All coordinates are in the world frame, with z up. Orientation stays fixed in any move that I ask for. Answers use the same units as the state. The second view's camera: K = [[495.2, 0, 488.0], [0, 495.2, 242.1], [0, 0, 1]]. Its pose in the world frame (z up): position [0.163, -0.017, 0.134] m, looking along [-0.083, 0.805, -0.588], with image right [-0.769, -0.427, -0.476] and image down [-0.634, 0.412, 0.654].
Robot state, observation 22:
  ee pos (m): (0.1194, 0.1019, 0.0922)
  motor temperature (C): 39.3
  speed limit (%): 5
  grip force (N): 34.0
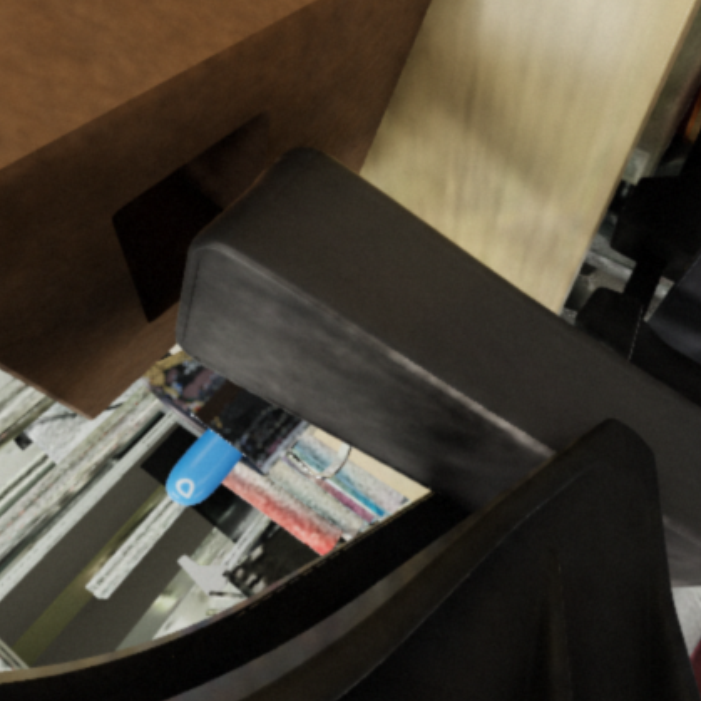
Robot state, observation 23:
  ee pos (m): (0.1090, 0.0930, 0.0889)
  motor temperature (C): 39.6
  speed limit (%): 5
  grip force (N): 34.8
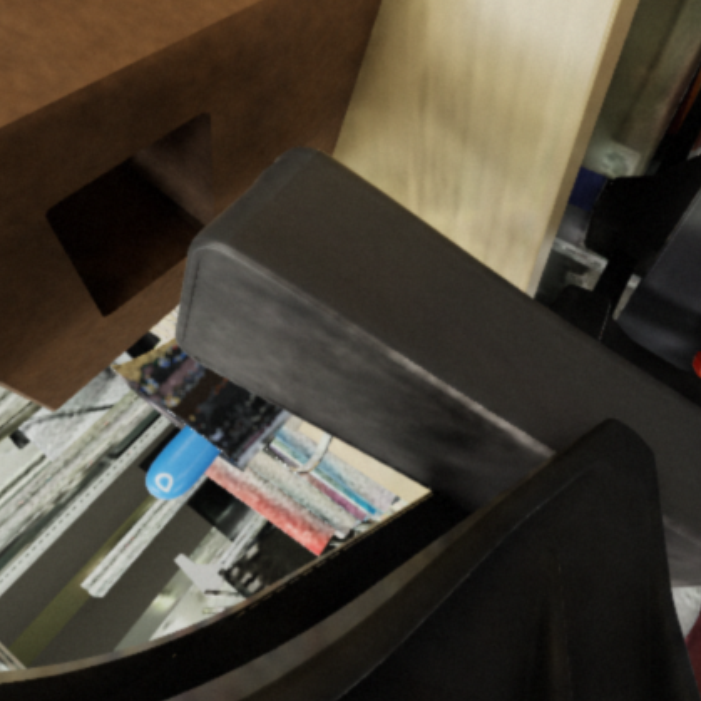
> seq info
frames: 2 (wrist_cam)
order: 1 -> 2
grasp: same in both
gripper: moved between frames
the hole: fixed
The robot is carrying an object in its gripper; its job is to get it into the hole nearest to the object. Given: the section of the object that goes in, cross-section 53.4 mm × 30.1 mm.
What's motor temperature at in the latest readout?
39.6 C
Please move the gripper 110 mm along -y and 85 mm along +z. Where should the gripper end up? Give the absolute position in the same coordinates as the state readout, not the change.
(0.1090, -0.0170, 0.1739)
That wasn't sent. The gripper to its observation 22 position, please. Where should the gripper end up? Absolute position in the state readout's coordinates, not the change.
(0.1194, 0.1019, 0.0922)
